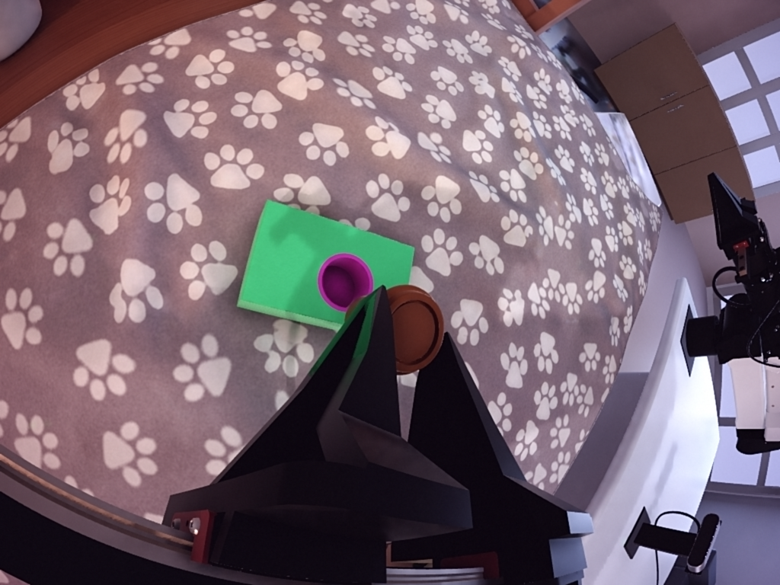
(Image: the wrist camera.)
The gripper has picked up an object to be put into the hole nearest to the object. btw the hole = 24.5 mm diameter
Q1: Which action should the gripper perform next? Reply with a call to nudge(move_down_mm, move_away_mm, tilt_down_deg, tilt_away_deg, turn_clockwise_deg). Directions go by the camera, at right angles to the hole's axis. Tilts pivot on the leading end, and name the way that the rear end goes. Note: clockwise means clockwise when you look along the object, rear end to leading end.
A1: nudge(-18.2, 9.5, -13, -2, 0)
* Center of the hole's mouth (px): (346, 282)
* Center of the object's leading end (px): (365, 320)
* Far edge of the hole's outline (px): (368, 275)
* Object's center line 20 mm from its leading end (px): (393, 327)
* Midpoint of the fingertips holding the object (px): (404, 317)
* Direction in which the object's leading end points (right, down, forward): [-0.54, -0.06, 0.84]
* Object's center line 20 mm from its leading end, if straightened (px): (388, 316)
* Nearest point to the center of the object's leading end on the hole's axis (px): (372, 270)
